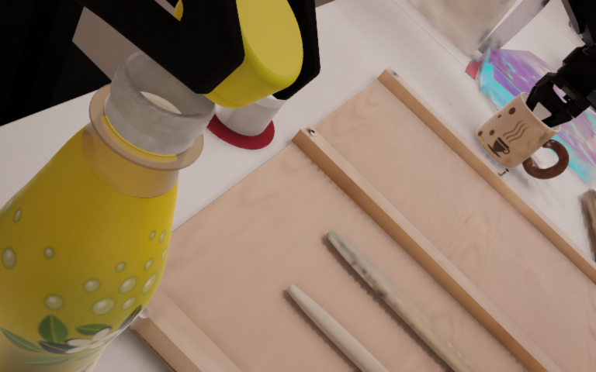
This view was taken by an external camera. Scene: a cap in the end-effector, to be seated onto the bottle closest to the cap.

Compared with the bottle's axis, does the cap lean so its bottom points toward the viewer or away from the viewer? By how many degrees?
away, 12°
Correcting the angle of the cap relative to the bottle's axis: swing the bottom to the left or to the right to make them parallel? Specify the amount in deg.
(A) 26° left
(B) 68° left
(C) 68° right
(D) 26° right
D
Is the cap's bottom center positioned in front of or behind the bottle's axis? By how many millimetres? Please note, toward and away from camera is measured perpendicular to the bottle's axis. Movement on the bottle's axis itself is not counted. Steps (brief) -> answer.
Bottom at [216, 51], bottle at [171, 83]
Gap along the axis ≈ 11.9 mm
Pushed straight on, it lands at [197, 84]
Its miss has a component of 12.8 px away from the viewer
Scale that way ≈ 2.17 px/mm
Offset = 12.8 / 2.17 = 5.9 mm
Final answer: behind, 5.9 mm
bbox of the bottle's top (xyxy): [122, 49, 215, 120]
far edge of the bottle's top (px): [185, 60]
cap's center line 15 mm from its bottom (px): [261, 30]
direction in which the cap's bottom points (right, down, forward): [-0.81, 0.20, 0.55]
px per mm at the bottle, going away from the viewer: 2.3
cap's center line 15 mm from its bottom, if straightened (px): [244, 4]
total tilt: 28°
